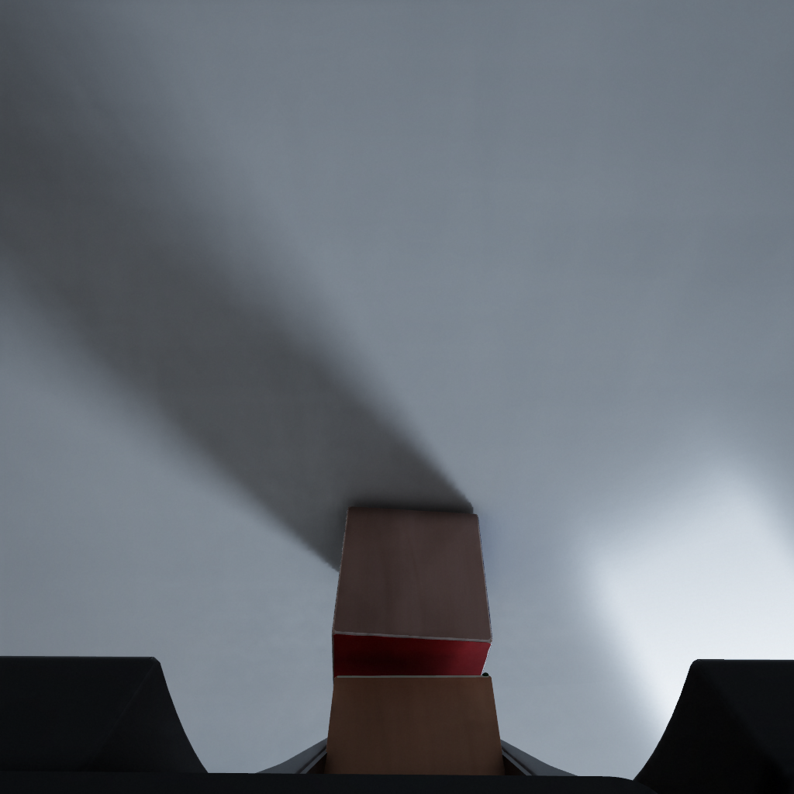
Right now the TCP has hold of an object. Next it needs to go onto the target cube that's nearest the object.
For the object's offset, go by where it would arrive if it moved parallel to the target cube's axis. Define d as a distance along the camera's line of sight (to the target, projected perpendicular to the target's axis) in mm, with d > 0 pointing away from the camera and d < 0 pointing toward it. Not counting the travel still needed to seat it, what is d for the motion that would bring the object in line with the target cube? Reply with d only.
-5.8
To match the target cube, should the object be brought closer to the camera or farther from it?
Closer
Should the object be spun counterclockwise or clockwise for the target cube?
Clockwise
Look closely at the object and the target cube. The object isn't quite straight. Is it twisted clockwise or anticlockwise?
anticlockwise
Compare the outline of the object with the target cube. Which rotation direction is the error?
Counterclockwise
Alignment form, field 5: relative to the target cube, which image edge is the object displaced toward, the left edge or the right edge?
Right edge
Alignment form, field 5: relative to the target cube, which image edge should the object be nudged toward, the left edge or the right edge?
Left edge
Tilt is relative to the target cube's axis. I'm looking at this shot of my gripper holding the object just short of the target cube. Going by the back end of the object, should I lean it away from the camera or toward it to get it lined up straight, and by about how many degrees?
Away from the camera, 7.5°
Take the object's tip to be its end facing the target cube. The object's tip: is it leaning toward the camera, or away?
away
